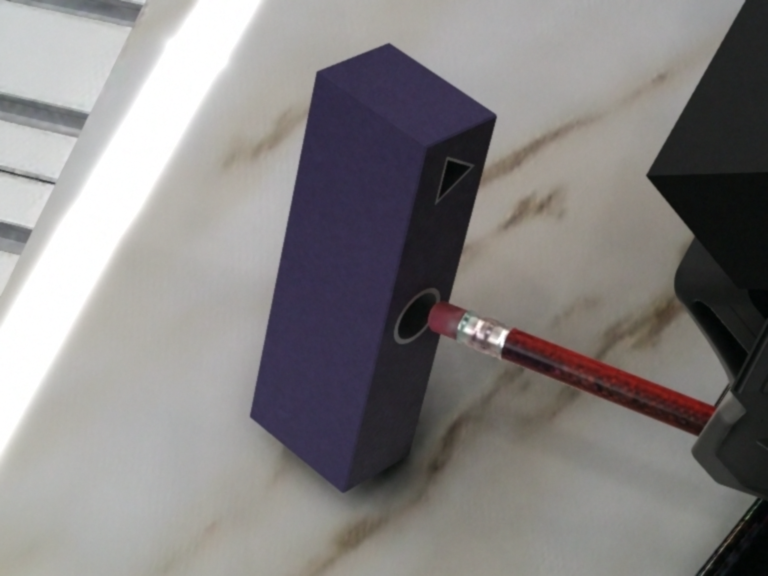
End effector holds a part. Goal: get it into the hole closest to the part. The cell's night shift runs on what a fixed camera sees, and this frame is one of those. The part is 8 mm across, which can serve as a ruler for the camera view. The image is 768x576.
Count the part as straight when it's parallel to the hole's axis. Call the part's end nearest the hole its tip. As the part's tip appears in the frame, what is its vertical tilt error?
Tip tilted down
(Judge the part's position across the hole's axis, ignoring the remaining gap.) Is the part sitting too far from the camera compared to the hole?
No
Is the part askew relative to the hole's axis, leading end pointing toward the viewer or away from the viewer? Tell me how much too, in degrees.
4 degrees toward
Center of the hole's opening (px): (417, 316)
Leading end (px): (434, 314)
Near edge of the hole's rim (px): (407, 308)
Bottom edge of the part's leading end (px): (427, 328)
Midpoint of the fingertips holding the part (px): (712, 447)
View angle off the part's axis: 69 degrees
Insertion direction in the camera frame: [-0.71, -0.53, 0.47]
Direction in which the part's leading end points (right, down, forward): [-0.86, -0.34, 0.38]
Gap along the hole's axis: 3.8 mm
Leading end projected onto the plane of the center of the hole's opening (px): (422, 305)
